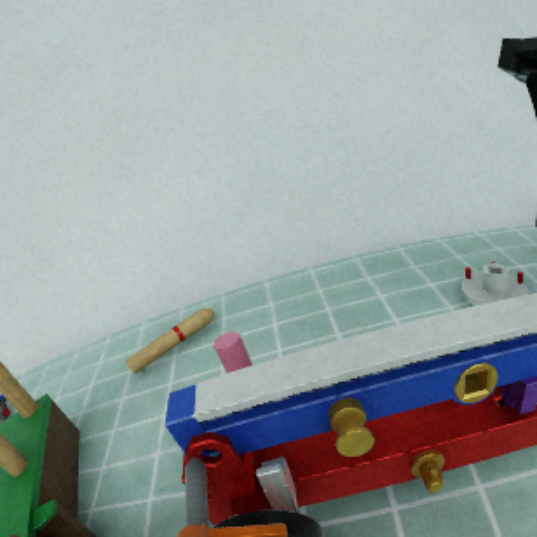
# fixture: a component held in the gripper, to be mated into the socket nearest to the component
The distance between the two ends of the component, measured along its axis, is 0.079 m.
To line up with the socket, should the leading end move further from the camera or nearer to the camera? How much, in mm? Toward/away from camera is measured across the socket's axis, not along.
nearer, 0.3 mm
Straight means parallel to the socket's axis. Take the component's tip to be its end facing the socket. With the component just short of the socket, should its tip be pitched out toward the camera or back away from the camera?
Out toward the camera
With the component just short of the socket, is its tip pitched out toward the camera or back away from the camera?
Back away from the camera
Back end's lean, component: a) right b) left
a
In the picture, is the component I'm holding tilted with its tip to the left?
Yes
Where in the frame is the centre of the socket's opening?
[210, 458]
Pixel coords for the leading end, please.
[195, 461]
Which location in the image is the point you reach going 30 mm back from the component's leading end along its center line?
[196, 519]
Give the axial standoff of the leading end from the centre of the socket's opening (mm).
1.5 mm
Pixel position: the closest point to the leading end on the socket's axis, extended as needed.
[210, 461]
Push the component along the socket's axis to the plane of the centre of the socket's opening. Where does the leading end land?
[195, 458]
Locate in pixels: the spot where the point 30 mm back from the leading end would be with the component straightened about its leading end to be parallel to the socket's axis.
[191, 526]
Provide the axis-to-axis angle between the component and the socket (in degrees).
9°
